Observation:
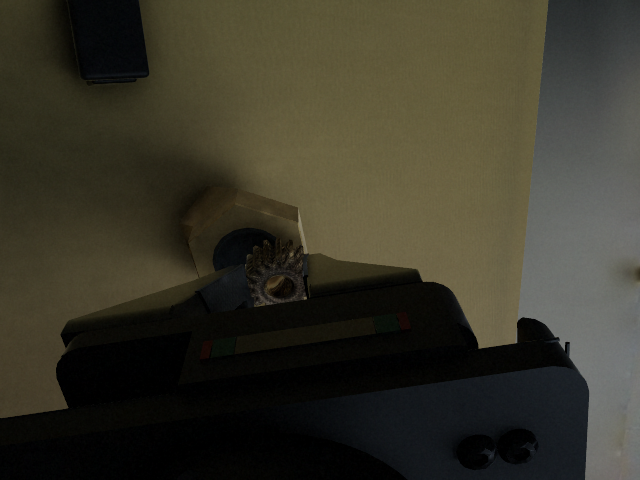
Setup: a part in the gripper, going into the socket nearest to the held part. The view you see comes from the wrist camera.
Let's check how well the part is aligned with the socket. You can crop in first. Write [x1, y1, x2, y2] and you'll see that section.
[190, 160, 430, 400]
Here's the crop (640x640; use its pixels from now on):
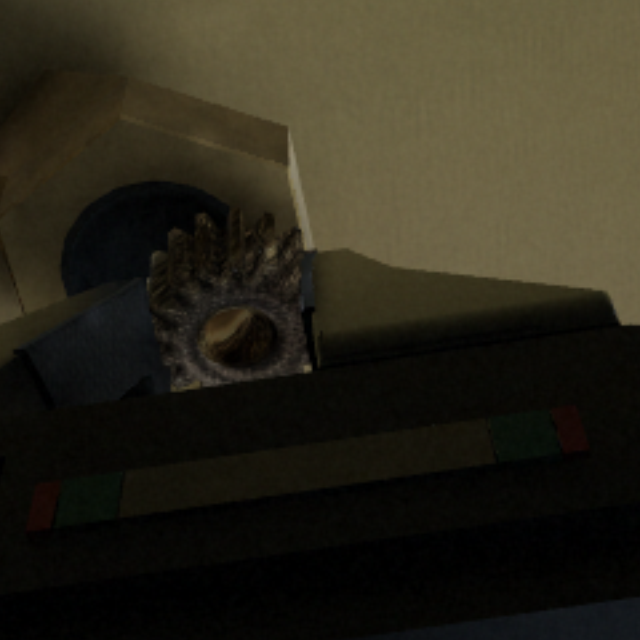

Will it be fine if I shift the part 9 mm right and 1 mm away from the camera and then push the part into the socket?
No. That move goes the wrong way. Swing the part's rear end 2° left and 7° towards the camera, pivoting on its leading end. Shift the part 9 mm left and 1 mm away from the camera. Then guide it straight in.
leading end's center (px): (236,280)
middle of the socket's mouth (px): (160,270)
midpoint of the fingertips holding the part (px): (238,317)
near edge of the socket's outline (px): (166,189)
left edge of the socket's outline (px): (69,262)
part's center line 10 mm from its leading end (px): (237,333)
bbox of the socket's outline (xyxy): [70, 189, 250, 347]
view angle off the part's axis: 36°
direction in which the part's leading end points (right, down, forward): [-0.07, -0.56, 0.83]
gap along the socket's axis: 3 mm
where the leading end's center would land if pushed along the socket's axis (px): (236,267)
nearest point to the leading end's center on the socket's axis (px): (158,284)
